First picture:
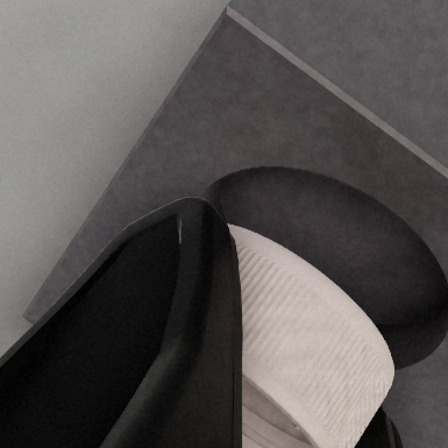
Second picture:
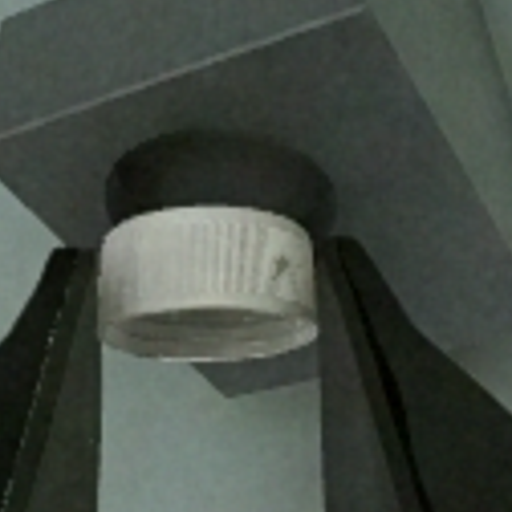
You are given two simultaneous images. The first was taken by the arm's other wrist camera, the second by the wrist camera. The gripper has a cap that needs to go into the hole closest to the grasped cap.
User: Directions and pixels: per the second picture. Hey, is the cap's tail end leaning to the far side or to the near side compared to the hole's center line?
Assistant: far side
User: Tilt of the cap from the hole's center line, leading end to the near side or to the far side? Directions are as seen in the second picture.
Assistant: near side
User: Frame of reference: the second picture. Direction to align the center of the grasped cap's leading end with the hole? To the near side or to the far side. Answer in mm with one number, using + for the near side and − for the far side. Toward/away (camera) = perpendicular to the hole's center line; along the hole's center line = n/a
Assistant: -0.1
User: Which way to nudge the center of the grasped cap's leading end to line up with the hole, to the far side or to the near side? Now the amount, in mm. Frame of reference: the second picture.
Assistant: far side, 0.1 mm
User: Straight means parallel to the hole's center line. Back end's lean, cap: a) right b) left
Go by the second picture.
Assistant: a
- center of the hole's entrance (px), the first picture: [315, 276]
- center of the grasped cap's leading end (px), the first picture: [291, 302]
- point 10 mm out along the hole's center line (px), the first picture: [283, 337]
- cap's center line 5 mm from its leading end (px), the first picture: [266, 336]
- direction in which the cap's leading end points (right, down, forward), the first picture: [0.56, -0.69, 0.46]
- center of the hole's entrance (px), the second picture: [220, 207]
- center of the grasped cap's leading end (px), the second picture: [206, 239]
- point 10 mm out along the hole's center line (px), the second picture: [215, 264]
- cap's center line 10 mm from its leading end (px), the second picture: [207, 308]
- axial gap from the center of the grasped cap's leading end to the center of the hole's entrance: 6.0 mm
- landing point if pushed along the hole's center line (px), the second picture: [209, 206]
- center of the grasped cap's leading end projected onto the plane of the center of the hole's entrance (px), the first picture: [311, 266]
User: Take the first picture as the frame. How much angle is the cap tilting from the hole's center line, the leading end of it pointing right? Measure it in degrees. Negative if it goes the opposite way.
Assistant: 7.5
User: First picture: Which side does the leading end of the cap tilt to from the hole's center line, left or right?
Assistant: right
